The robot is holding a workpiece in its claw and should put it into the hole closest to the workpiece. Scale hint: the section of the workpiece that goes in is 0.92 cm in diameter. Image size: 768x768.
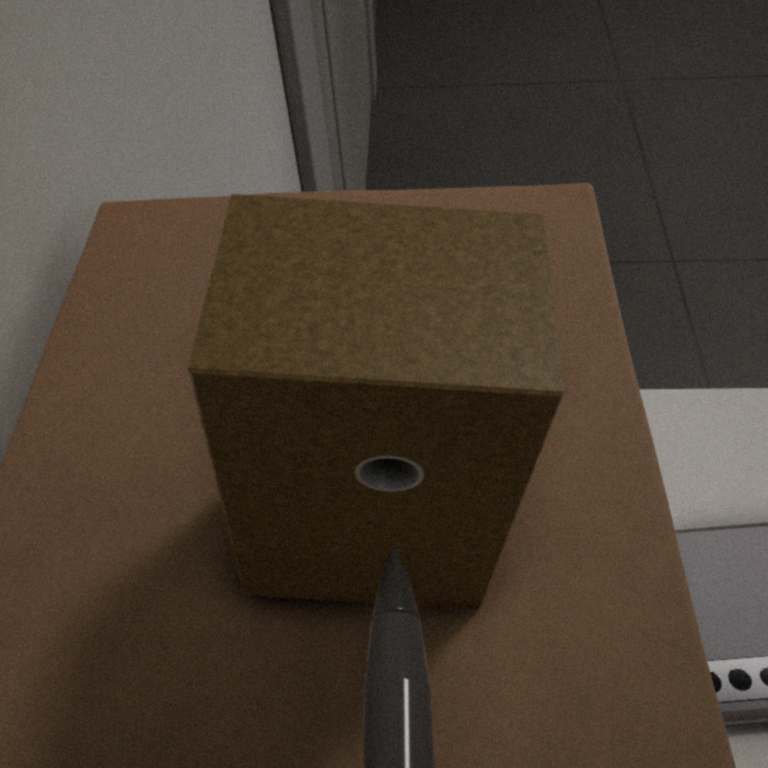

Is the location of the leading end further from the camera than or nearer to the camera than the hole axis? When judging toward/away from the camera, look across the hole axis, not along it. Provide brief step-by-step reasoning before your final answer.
Leading end at (394, 549), hole at (389, 474)
Gap along the axis ≈ 16.1 mm
Pushed straight in, it lands at (397, 460)
Its miss has a component of 13.8 px nearer to the camera
Scale that way ≈ 3.05 px/mm
Offset = 13.8 / 3.05 = 4.5 mm
Answer: nearer

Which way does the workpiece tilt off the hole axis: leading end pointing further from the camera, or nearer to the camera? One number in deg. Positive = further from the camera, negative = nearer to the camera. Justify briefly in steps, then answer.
If it were straight, the workpiece would be seen about 65° from end-on
It's seen about 60° from end-on
Its tail end leans 65 - 60 = 5° nearer to the camera, so its leading end points further from the camera
Answer: 5

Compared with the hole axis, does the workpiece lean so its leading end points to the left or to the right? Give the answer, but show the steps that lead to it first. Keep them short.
Leading end at (394, 549)
30 mm back along its center line: (398, 753)
If it were straight, that would be at (386, 758)
The difference has a component of 12.2 px to the right
At about 7.63 px/mm, that's 12.2 / 7.63 = 1.6 mm
Its tail end leans asin(1.6 / 30) = 3° that way, so its leading end points to the left
Answer: left
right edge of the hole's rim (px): (419, 475)
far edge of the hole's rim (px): (388, 489)
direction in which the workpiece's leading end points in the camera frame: [-0.01, -0.74, 0.67]
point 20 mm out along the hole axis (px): (384, 584)
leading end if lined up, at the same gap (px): (385, 561)
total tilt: 6°
